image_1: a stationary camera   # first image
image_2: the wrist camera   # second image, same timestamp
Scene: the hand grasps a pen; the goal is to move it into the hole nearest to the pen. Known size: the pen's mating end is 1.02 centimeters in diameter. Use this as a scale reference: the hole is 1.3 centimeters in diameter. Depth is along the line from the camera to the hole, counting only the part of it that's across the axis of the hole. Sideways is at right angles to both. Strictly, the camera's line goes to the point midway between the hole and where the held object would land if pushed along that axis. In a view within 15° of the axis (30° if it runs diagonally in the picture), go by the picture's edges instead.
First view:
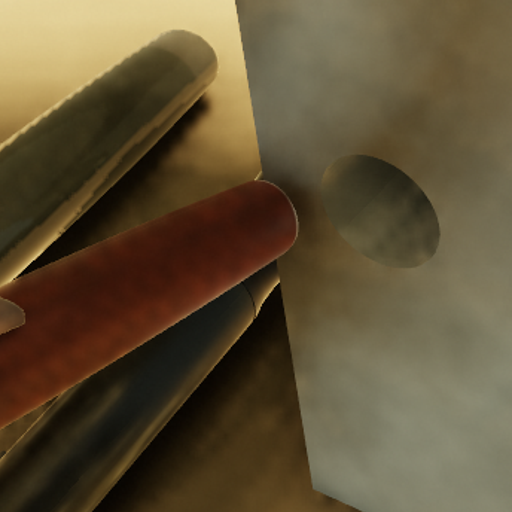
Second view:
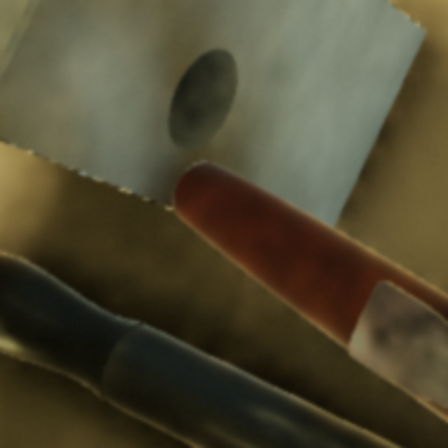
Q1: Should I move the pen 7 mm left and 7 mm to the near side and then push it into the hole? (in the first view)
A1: No. That move goes the wrong way. Swing the pen's rear end 12° right and 7° to the far side, pivoting on its leading end. Shift the pen 7 mm right and 7 mm to the near side. Then guide it straight in.
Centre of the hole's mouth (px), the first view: [378, 212]
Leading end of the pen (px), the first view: [270, 214]
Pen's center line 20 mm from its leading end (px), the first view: [125, 290]
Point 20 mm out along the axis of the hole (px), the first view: [259, 339]
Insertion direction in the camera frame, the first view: [0.63, -0.53, 0.57]
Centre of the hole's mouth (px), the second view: [203, 99]
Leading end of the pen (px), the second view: [196, 189]
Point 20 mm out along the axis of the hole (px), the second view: [339, 162]
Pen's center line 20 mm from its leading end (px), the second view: [305, 262]
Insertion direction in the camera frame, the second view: [-0.78, -0.35, 0.52]
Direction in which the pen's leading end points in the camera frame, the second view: [-0.62, -0.35, 0.70]
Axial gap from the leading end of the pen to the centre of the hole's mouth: 4 mm
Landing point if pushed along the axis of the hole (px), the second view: [170, 177]
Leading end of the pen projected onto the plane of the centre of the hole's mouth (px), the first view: [292, 193]
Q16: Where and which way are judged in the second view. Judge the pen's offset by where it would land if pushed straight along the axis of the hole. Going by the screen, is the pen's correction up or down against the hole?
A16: The correction is up on the screen.
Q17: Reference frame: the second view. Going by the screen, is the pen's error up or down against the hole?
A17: The error is down on the screen.
